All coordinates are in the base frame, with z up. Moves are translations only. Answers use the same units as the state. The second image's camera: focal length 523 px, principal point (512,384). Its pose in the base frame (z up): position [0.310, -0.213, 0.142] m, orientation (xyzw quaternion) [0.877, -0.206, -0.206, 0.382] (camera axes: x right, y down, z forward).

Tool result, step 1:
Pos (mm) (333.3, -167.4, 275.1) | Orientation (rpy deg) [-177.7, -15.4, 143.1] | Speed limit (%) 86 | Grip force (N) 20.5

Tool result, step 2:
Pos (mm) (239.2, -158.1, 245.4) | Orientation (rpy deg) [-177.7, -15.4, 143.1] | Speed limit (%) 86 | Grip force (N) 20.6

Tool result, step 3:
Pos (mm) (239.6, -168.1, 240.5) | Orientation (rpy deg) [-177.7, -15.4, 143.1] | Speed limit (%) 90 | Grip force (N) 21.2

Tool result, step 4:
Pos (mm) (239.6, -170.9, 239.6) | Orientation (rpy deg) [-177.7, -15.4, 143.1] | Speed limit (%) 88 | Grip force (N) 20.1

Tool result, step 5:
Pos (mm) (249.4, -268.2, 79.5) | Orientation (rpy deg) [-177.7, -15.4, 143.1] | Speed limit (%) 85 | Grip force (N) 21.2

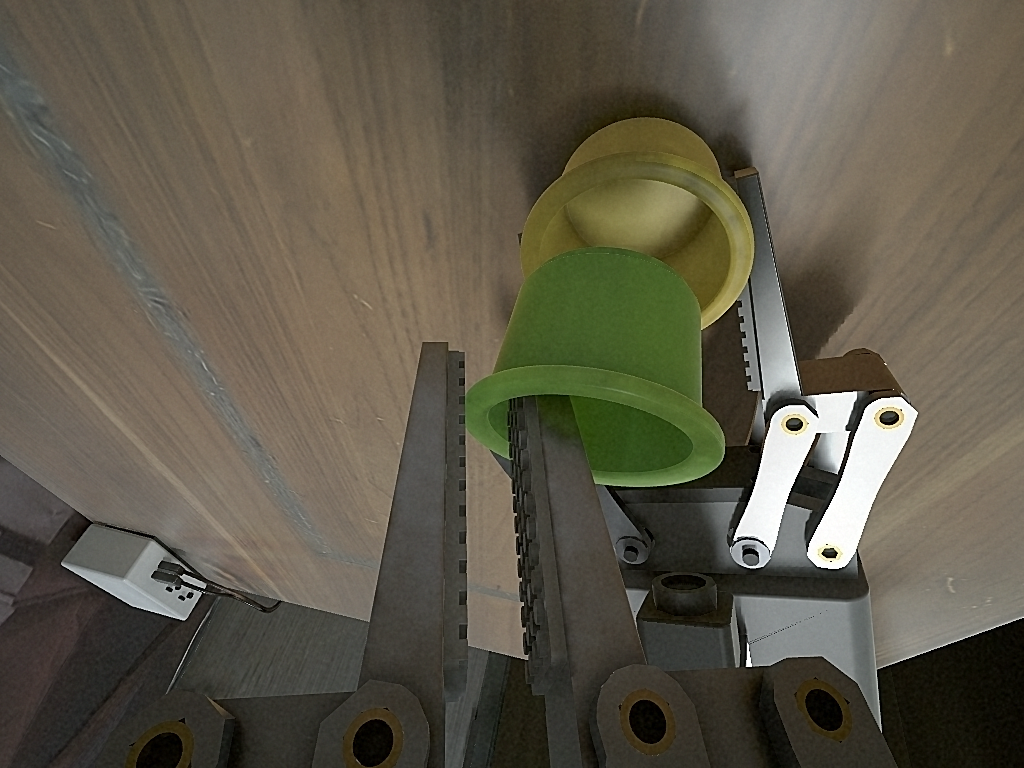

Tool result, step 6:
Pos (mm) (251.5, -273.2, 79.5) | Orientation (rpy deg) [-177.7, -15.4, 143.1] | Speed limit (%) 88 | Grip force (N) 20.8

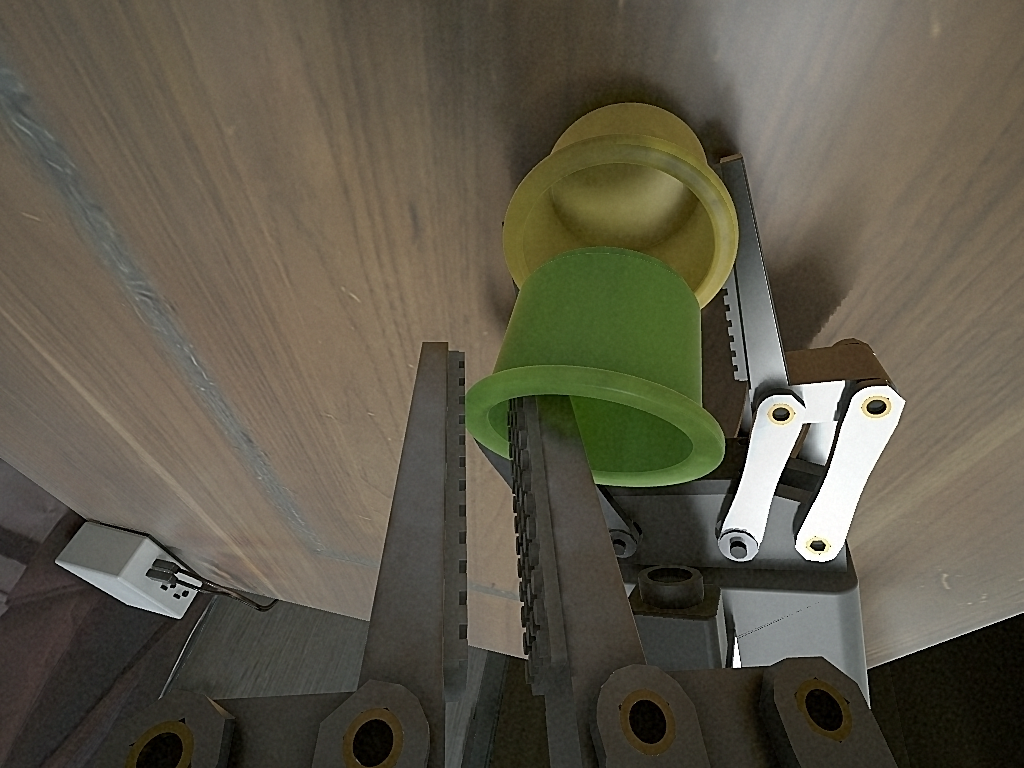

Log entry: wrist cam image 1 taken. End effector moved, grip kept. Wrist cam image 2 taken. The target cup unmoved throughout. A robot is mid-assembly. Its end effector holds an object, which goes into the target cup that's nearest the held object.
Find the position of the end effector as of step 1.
(333.3, -167.4, 275.1)
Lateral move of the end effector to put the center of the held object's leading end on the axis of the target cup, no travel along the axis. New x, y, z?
(252.4, -271.5, 79.5)
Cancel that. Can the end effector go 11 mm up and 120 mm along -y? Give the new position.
(251.5, -393.2, 90.5)
